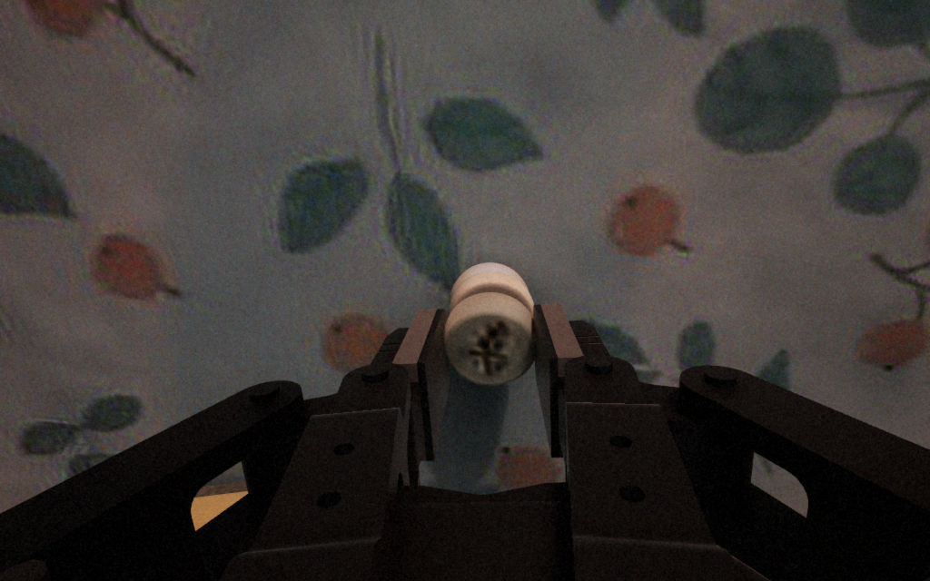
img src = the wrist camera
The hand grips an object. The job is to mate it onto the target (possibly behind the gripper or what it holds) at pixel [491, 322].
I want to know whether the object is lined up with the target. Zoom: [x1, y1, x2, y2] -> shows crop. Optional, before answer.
[410, 230, 570, 390]
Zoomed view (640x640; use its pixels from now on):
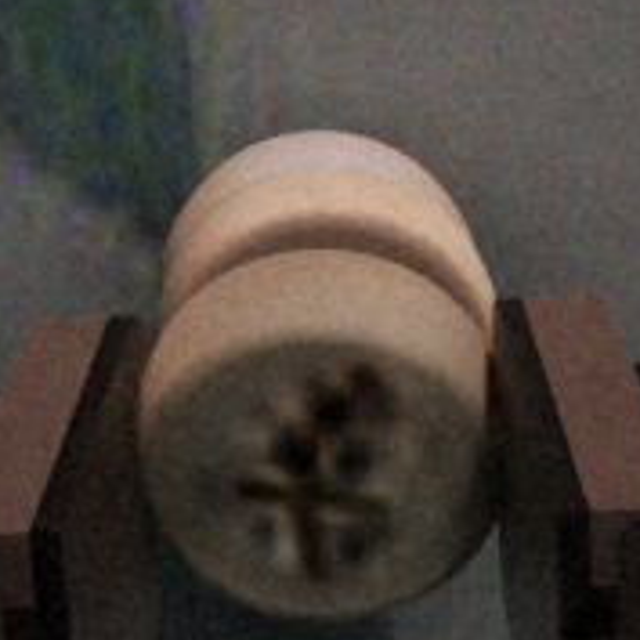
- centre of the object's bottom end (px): (321, 395)
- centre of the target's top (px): (326, 369)
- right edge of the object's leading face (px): (499, 397)
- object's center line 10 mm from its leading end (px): (320, 482)
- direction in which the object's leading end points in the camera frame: [0.05, -0.48, 0.87]
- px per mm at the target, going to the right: 14.3
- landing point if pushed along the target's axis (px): (321, 372)
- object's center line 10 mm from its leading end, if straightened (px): (321, 463)
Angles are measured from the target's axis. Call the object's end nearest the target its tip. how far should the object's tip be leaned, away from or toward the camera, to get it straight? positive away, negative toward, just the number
+8°
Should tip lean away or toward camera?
away
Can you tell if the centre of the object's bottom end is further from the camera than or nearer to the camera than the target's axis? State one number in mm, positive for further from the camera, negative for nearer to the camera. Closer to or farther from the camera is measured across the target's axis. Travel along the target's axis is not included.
0
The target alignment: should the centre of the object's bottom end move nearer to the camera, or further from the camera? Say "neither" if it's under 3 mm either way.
neither
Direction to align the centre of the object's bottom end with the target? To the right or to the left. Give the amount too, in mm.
0 mm
